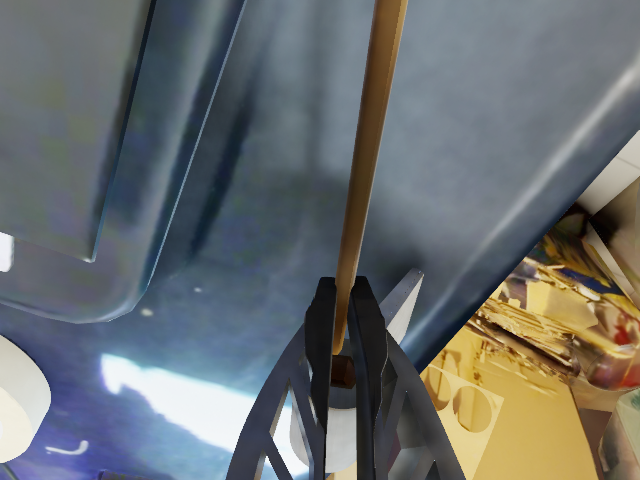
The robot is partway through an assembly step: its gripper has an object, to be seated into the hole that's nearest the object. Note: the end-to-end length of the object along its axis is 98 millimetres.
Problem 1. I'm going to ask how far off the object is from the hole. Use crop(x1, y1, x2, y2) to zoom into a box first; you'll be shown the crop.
crop(240, 250, 420, 430)
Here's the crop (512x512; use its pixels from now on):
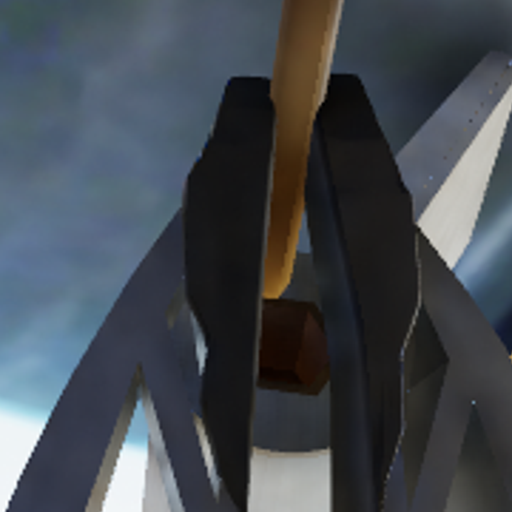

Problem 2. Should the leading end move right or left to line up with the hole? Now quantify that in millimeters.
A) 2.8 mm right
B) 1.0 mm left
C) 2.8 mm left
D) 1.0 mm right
A

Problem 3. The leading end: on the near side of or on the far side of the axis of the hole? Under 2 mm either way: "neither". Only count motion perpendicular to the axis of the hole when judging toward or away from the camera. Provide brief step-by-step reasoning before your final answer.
Leading end at (266, 279), hole at (282, 343)
Gap along the axis ≈ 2.8 mm
Pushed straight in, it lands at (263, 296)
Its miss has a component of 42.1 px to the far side
Scale that way ≈ 7.91 px/mm
Offset = 42.1 / 7.91 = 5.3 mm
Answer: far side

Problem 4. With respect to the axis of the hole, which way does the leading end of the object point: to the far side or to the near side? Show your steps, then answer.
If it were straight, the object would be seen about 39° from end-on
It's seen about 32° from end-on
Its tail end leans 39 - 32 = 7° to the near side, so its leading end points to the far side
Answer: far side

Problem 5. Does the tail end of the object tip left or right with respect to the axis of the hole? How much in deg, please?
0°
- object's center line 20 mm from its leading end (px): (285, 165)
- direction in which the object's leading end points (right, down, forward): [-0.07, 0.69, 0.72]
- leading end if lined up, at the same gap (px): (285, 326)
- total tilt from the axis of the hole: 8°
